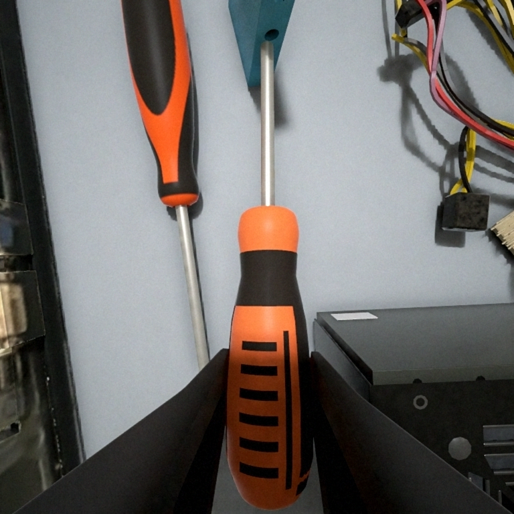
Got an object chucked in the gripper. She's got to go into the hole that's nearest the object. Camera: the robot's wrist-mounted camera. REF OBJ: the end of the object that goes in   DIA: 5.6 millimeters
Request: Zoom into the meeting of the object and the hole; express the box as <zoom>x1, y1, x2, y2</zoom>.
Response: <zoom>200, 0, 320, 120</zoom>
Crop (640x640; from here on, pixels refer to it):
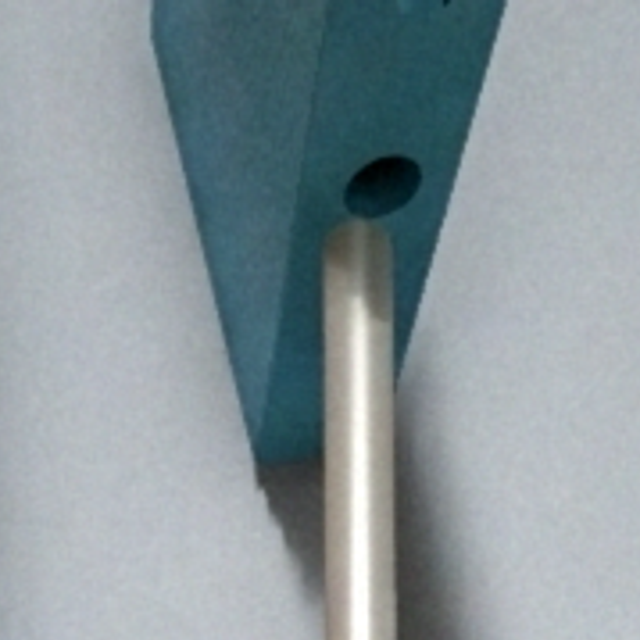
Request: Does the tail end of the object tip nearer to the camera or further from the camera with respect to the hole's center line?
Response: Nearer
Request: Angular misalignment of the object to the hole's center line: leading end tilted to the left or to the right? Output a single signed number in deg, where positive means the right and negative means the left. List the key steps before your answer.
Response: Leading end at (357, 245)
20 mm back along its center line: (359, 464)
If it were straight, that would be at (414, 481)
The difference has a component of 49.2 px to the left
At about 12.53 px/mm, that's 49.2 / 12.53 = 3.9 mm
Its tail end leans asin(3.9 / 20) = 11° that way, so its leading end points to the right
Answer: 11
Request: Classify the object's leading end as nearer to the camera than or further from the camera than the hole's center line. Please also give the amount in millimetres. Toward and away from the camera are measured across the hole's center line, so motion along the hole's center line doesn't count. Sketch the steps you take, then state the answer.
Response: Leading end at (357, 245), hole at (382, 187)
Gap along the axis ≈ 2.9 mm
Pushed straight in, it lands at (349, 211)
Its miss has a component of 9.4 px further from the camera
Scale that way ≈ 8.51 px/mm
Offset = 9.4 / 8.51 = 1.1 mm
Answer: 1.1 mm further
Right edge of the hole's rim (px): (421, 171)
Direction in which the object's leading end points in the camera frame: [0.00, -0.99, 0.15]
